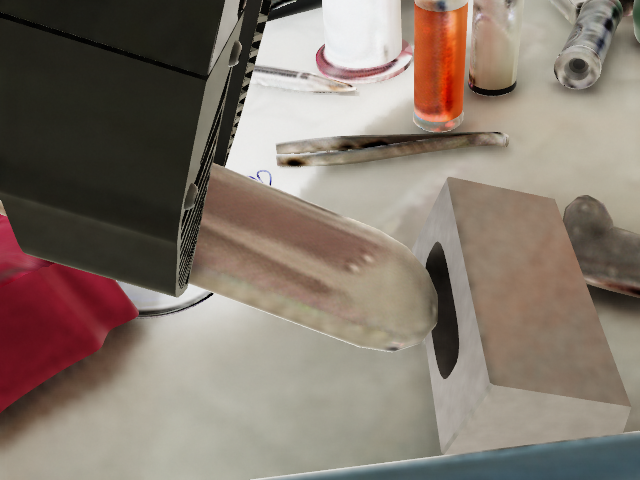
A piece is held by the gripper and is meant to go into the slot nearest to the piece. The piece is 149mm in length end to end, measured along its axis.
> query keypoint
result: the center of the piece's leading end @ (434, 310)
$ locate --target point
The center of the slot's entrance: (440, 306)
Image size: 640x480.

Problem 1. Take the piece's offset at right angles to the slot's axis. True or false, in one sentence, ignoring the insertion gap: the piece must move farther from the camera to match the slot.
True, it must move farther from the camera.
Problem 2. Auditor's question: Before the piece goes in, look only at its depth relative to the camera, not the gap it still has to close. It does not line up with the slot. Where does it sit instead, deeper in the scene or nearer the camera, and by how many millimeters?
Nearer the camera, 1 mm
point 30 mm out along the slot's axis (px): (313, 283)
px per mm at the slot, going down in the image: 4.4
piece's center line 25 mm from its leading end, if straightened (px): (328, 291)
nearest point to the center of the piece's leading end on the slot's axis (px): (433, 305)
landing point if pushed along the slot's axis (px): (441, 311)
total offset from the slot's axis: 2 mm
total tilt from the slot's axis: 11°
